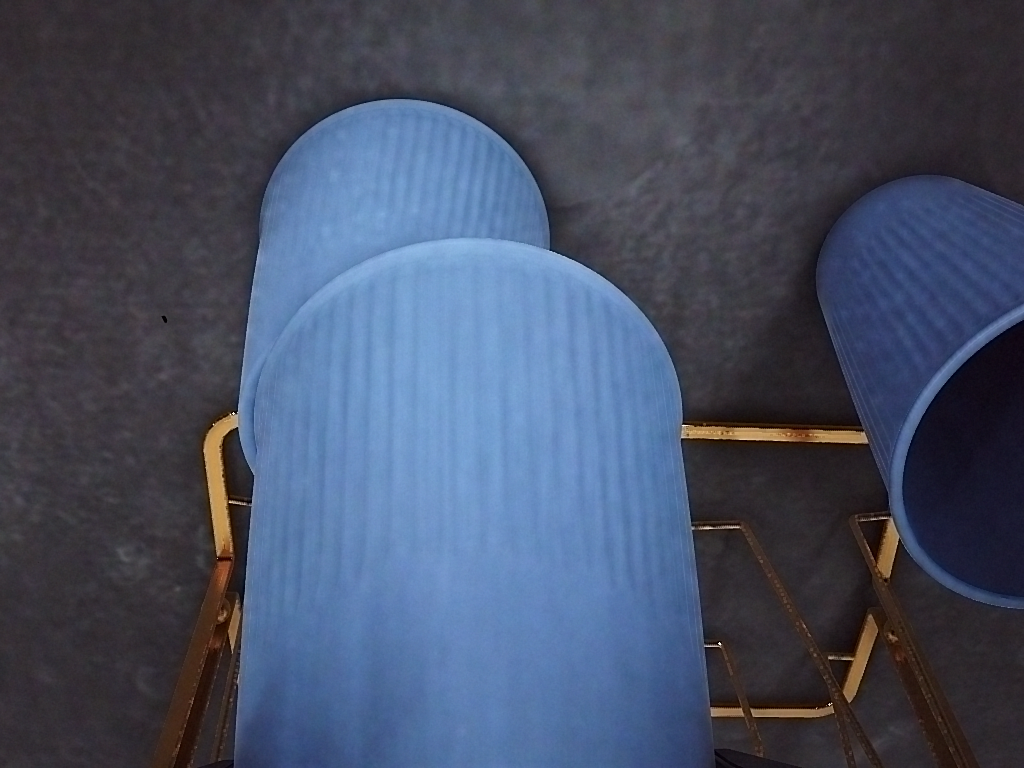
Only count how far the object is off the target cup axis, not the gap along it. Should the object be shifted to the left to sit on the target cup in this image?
Yes
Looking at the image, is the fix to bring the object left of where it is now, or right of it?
The fix is to bring it left.
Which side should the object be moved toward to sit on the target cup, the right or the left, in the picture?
left
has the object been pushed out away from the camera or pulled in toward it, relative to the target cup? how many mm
pulled in toward the camera, 5.0 mm
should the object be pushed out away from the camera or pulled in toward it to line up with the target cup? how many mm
pushed out away from the camera, 5.0 mm
